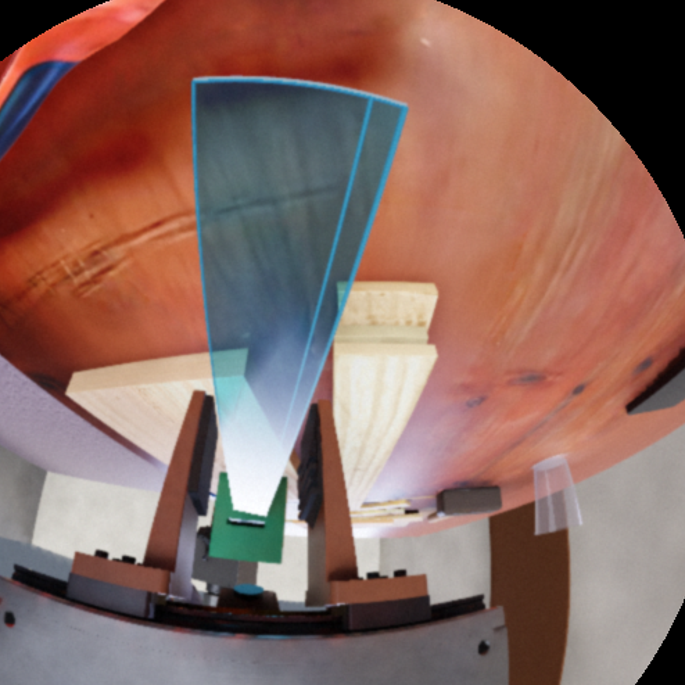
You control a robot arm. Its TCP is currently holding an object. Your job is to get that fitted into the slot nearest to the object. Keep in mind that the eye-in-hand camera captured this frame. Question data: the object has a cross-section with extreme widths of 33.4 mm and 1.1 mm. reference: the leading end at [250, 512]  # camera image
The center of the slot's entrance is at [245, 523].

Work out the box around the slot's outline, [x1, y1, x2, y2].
[226, 517, 264, 527]
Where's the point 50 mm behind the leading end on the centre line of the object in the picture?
[250, 502]
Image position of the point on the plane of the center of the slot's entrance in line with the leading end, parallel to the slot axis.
[250, 512]
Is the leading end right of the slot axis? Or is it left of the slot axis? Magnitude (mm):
right, 5 mm
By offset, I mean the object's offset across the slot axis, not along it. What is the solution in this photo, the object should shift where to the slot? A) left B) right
A
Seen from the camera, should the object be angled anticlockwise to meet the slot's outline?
Yes
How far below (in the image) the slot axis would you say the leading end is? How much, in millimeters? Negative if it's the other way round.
-11
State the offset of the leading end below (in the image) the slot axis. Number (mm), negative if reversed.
-11
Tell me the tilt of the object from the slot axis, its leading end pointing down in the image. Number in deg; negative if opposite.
1
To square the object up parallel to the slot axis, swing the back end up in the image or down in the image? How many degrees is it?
down, 1 deg
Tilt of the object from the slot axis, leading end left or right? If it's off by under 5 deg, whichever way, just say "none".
left
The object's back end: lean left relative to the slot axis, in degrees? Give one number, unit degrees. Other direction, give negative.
-8
